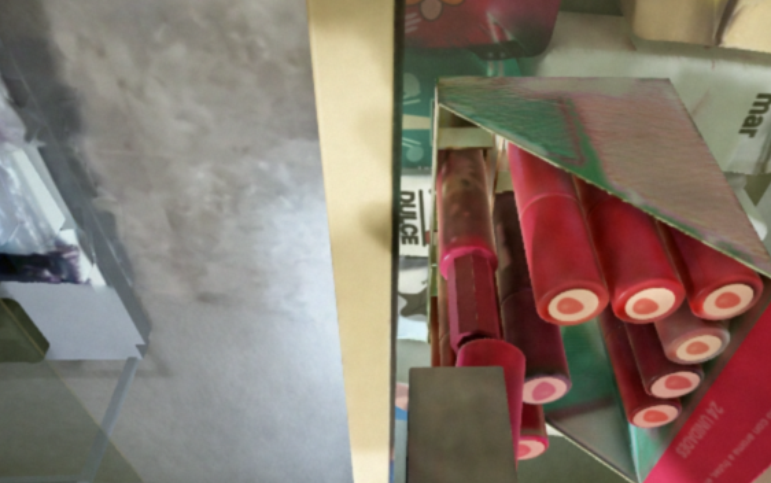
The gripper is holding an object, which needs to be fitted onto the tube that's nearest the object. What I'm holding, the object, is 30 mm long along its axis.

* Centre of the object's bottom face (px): [491, 357]
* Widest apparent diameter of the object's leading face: 68 px
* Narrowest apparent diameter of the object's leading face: 38 px
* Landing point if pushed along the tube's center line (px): [490, 342]
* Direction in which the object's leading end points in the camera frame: [0.12, -0.73, 0.68]
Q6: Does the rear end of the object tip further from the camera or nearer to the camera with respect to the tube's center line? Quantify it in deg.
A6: 1° nearer
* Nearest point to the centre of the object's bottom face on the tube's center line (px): [477, 360]
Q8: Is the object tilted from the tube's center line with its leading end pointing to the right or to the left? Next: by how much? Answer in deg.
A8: 12° right
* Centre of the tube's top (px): [476, 345]
